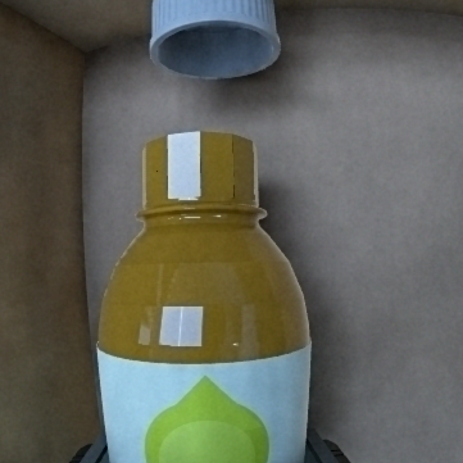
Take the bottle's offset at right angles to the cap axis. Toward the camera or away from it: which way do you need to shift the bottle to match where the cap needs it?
Toward

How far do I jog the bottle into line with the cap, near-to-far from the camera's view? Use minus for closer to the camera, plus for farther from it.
-3.0 mm

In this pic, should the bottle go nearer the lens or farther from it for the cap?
Nearer

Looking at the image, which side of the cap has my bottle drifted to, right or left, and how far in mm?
Left, 6.0 mm

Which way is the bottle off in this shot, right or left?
It's off to the left.

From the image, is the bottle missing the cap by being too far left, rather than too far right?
Yes
